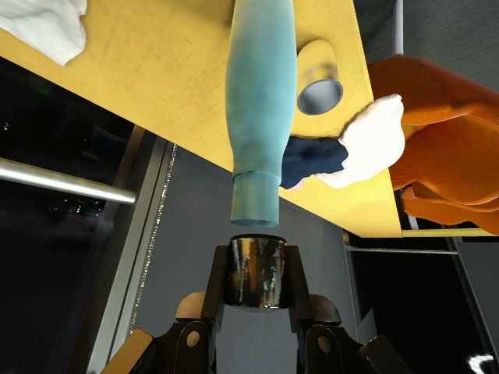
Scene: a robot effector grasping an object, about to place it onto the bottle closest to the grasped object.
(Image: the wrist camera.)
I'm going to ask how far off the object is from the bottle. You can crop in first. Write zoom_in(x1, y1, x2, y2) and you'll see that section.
zoom_in(180, 170, 350, 340)
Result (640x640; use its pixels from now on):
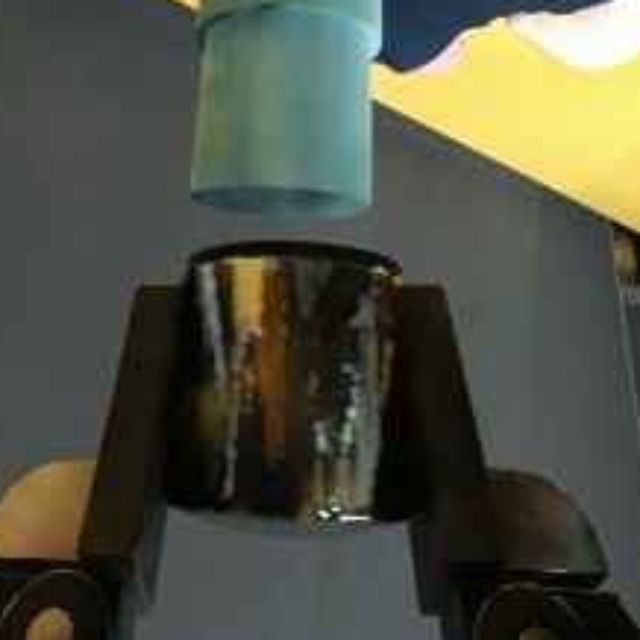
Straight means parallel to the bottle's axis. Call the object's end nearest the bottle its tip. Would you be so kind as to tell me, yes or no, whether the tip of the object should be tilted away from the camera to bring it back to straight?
No
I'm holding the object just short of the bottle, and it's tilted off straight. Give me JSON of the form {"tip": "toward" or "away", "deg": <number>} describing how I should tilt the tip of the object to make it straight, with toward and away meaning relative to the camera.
{"tip": "toward", "deg": 10}
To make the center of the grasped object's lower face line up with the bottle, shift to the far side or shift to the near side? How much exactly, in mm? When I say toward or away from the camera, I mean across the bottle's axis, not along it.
Hard to tell from this view: somewhere between 11.0 mm to the near side and 4.0 mm to the far side. I'd look again from closer, or from another side.
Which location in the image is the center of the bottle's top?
(279, 204)
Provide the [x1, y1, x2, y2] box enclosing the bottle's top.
[188, 188, 371, 217]
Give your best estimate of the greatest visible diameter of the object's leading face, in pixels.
215
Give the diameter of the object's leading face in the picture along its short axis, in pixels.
53
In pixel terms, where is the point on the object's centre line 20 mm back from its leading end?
(288, 401)
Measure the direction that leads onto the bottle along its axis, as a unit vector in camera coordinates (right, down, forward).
[0.05, -0.93, 0.36]
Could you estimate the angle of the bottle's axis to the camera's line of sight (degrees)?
81
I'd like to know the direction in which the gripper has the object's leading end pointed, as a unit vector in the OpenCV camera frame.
[0.06, -0.85, 0.52]
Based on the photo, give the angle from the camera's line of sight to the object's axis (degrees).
76
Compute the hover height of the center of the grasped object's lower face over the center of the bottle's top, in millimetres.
10.6
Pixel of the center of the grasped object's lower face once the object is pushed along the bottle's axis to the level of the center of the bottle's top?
(295, 205)
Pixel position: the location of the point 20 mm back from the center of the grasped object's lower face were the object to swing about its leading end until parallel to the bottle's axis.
(288, 400)
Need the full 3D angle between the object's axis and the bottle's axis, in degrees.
10
